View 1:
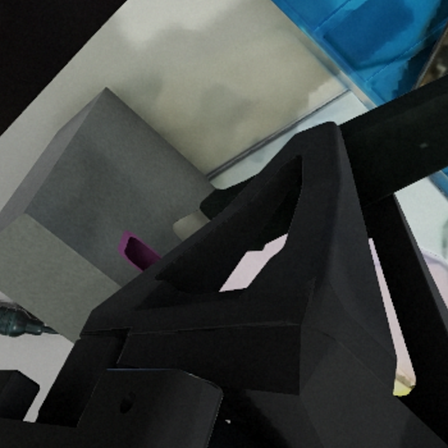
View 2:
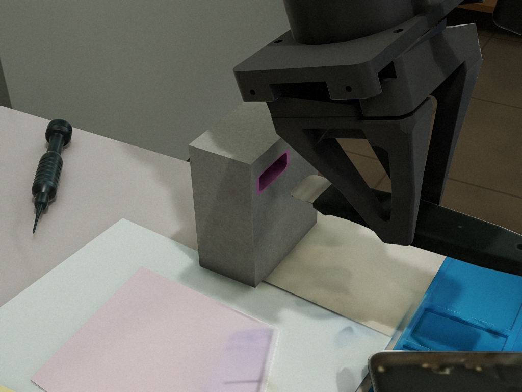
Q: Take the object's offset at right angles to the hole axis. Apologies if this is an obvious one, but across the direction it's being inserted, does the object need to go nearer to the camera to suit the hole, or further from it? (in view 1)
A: nearer
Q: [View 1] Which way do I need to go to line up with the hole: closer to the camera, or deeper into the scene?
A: Closer to the camera.
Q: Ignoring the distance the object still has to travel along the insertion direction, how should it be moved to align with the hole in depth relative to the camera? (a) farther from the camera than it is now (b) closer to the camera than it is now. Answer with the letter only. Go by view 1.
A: b
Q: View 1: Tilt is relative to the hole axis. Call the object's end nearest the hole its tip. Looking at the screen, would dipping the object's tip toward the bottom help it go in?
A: Yes
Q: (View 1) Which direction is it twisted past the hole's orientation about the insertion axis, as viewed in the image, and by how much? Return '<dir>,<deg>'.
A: counterclockwise,2
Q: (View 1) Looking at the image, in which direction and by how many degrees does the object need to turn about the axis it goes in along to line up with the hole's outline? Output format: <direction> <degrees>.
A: clockwise 2
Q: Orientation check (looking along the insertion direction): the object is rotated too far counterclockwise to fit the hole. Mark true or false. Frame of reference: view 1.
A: True
